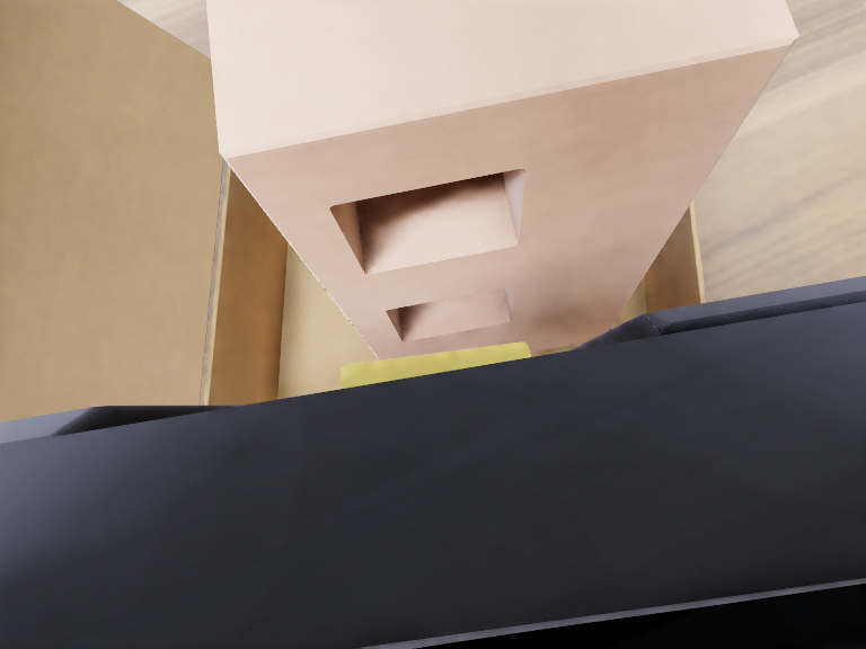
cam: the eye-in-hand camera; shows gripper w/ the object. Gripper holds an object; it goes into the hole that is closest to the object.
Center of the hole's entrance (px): (435, 228)
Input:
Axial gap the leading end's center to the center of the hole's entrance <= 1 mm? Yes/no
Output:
No
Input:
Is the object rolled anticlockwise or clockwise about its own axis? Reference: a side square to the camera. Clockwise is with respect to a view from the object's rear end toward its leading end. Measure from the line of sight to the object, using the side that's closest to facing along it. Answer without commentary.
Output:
Clockwise
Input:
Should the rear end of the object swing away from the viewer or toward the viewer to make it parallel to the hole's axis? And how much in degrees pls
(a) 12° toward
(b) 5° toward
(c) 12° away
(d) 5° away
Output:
d
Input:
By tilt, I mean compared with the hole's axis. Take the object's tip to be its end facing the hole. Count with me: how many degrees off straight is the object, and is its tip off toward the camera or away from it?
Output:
5 degrees, away from the camera.
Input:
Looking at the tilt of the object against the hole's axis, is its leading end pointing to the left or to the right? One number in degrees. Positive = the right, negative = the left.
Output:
1
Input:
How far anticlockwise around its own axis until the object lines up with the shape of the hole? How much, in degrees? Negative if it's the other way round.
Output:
7
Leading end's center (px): (433, 379)
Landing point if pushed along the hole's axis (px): (408, 233)
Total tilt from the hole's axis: 5°
